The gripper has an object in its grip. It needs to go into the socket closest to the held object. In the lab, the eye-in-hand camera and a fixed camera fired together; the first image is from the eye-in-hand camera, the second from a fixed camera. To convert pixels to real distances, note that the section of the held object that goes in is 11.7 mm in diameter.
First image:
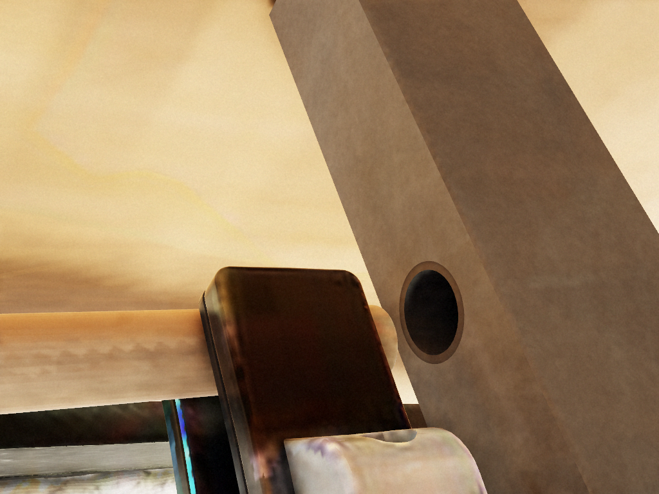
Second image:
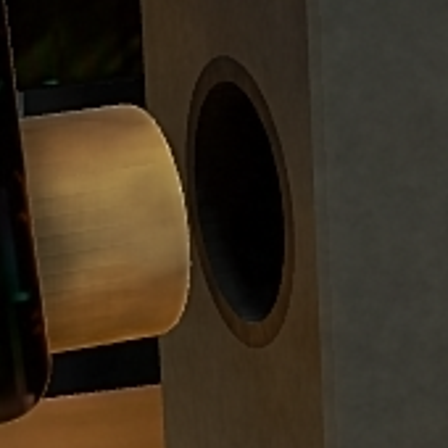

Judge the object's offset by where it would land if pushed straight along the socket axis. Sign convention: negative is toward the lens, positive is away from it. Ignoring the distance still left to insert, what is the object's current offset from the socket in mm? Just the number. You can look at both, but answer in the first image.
4.9
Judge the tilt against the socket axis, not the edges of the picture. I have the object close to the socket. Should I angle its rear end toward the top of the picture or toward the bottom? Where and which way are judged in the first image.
Bottom
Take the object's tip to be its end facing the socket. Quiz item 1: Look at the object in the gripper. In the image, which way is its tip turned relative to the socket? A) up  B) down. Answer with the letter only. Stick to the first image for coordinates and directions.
B
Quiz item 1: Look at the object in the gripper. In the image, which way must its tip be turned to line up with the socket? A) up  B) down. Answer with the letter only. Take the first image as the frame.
A
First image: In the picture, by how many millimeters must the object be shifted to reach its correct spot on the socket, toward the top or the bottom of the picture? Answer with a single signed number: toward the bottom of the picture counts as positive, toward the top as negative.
-3.9 mm
